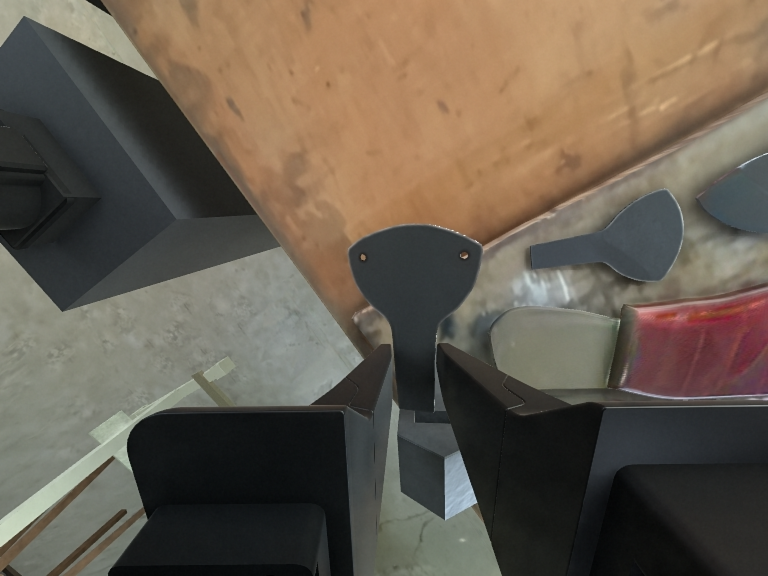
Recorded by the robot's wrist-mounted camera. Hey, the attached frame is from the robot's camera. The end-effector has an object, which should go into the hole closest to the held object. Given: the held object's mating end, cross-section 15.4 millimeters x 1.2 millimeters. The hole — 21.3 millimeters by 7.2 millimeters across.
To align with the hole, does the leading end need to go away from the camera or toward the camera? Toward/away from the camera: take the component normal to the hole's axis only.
Away
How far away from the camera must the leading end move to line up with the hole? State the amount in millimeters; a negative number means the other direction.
3
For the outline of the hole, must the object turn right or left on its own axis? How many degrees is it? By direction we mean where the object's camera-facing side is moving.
Right, 9.1°
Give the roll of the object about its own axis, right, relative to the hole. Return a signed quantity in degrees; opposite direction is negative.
-9.1
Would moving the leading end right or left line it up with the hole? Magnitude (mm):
Right, 10 mm
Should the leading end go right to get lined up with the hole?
Yes
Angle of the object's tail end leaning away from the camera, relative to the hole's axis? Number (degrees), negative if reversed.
4.5
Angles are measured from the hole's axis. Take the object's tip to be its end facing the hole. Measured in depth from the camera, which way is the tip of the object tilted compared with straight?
Toward the camera
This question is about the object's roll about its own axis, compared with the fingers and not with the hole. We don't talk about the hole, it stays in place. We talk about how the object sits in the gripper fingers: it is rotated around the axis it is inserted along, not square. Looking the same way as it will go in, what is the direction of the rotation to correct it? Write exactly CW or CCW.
CCW
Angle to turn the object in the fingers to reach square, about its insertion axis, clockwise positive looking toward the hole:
-16.1°
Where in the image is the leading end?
(416, 410)
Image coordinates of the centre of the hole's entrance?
(440, 416)
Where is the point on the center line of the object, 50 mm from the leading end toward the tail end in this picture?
(411, 288)
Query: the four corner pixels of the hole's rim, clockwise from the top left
(414, 410), (465, 411), (468, 424), (414, 422)
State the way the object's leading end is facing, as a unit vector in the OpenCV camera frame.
[0.06, 0.98, 0.20]
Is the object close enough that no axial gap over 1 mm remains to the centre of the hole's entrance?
No
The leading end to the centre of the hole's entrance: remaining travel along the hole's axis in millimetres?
5 mm
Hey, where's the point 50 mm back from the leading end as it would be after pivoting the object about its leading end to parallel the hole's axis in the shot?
(411, 291)
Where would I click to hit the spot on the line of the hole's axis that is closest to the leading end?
(440, 406)
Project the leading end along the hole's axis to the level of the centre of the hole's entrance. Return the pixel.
(416, 421)
